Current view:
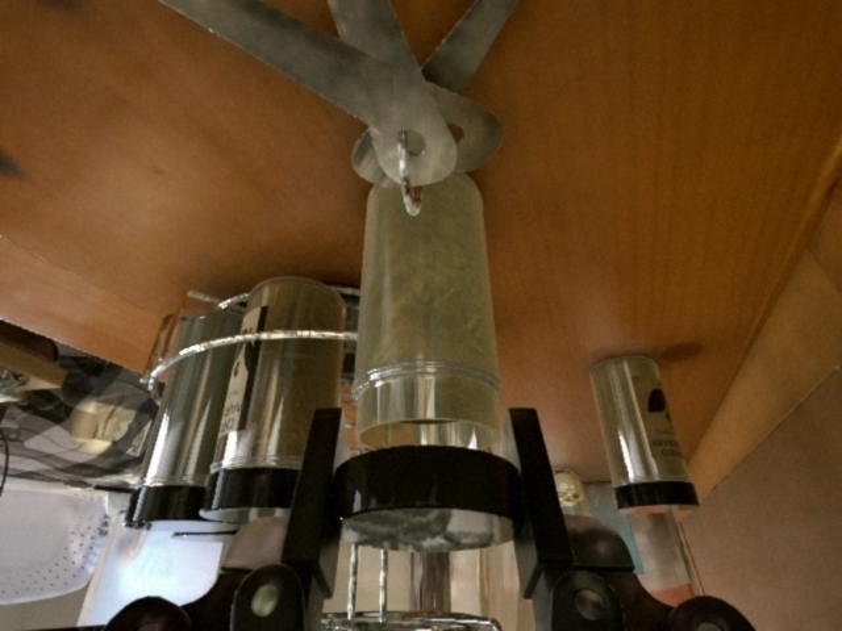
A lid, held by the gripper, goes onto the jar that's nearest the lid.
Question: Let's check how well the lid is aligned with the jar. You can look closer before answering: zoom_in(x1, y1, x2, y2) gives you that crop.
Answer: zoom_in(250, 301, 580, 631)
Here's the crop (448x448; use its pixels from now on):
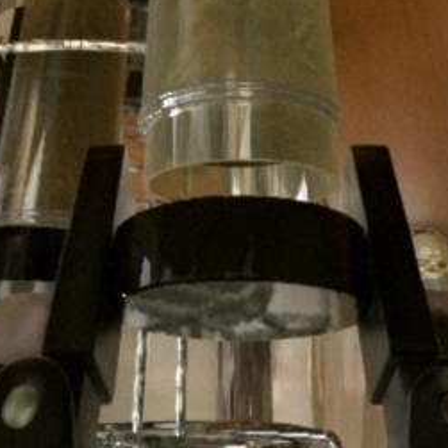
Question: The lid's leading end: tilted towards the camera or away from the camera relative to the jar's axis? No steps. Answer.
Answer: Away
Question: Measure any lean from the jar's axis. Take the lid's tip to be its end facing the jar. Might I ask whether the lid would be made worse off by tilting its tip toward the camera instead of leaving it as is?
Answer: No
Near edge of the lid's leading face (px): [239, 193]
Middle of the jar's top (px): [240, 187]
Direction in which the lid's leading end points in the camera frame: [0.00, -0.79, 0.62]
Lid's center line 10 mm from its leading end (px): [240, 301]
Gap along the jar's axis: 12.2 mm
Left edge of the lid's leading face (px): [115, 242]
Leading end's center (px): [239, 241]
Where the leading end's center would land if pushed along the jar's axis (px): [239, 174]
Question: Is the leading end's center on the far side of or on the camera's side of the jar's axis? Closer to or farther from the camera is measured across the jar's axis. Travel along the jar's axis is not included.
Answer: Camera's side
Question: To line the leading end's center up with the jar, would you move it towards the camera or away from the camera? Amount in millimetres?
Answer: Away, 9.7 mm
